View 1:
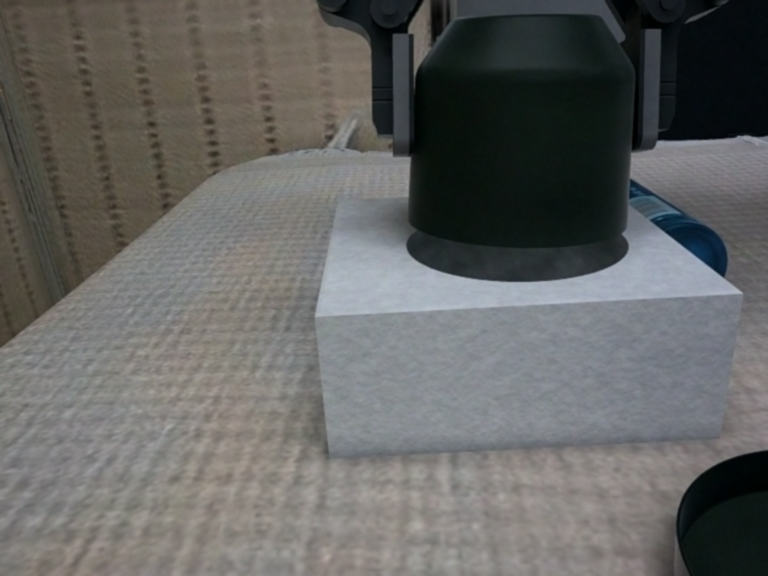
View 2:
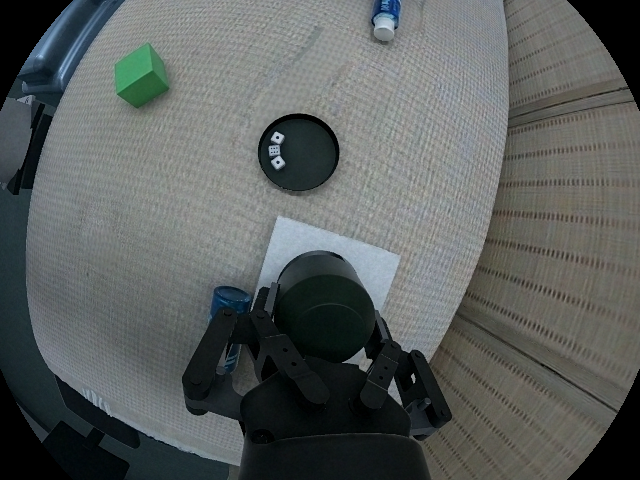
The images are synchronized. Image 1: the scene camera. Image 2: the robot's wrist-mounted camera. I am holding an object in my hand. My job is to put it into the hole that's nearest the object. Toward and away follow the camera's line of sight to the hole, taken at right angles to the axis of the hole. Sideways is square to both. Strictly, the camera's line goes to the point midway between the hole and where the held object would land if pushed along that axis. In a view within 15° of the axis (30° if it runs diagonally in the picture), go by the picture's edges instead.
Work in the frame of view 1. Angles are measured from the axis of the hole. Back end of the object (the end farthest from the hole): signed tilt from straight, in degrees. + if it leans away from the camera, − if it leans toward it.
3°
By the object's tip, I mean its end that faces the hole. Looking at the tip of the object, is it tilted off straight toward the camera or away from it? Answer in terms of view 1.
Toward
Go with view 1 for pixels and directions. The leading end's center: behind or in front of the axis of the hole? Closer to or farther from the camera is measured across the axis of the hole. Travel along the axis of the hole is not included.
Behind
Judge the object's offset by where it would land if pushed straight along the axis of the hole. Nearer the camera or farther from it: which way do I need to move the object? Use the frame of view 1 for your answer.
Nearer the camera.
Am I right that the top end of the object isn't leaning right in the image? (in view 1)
No
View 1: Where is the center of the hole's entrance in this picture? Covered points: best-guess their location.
[514, 241]
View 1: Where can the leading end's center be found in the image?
[514, 218]
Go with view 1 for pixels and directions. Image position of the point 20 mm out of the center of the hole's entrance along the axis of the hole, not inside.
[515, 186]
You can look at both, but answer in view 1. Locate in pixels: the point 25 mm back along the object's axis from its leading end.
[518, 147]
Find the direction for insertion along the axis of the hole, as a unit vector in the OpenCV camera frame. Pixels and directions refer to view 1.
[0.06, 0.92, 0.38]
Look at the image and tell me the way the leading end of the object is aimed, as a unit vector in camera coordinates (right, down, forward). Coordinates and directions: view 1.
[0.01, 0.94, 0.34]
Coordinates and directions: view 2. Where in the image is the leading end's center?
[319, 296]
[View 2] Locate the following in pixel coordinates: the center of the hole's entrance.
[318, 292]
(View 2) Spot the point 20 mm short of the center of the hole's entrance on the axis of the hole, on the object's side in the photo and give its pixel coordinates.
[322, 300]
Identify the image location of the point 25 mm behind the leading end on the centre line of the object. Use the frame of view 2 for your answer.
[322, 309]
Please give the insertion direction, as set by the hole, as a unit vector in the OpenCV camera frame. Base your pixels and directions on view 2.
[-0.15, -0.12, 0.98]
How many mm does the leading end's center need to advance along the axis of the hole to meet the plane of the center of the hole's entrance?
8.1 mm
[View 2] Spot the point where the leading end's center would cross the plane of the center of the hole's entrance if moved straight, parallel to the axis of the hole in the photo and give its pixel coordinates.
[318, 293]
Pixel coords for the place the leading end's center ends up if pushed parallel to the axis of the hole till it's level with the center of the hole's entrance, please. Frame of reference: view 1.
[513, 239]
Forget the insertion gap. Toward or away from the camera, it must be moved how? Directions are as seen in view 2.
Toward the camera
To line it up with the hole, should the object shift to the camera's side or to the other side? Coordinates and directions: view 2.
the camera's side
